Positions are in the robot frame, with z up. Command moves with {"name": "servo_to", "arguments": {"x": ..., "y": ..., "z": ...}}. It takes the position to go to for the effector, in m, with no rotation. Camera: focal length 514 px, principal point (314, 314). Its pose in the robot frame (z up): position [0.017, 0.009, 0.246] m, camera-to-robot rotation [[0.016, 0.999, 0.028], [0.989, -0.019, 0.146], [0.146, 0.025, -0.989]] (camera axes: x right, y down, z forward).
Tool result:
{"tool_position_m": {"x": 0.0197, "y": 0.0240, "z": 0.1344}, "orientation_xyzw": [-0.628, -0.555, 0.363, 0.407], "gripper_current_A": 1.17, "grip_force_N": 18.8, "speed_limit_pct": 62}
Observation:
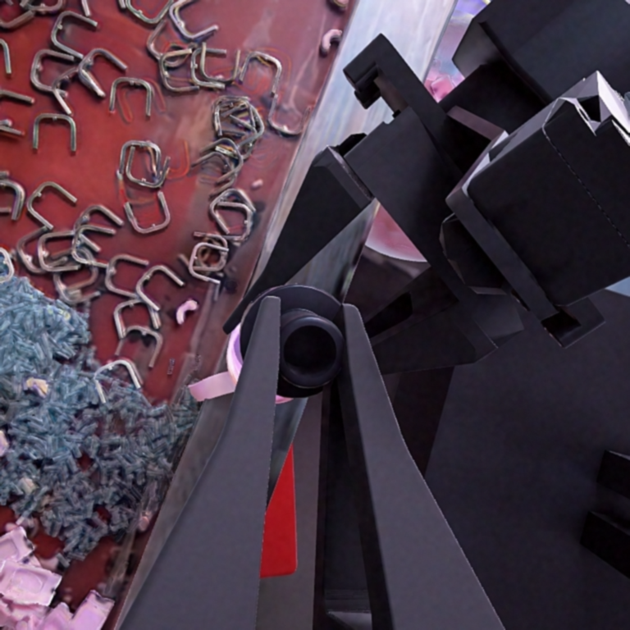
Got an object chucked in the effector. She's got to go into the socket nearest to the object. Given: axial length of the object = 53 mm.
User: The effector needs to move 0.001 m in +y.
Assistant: {"name": "servo_to", "arguments": {"x": 0.0197, "y": 0.0250, "z": 0.1344}}
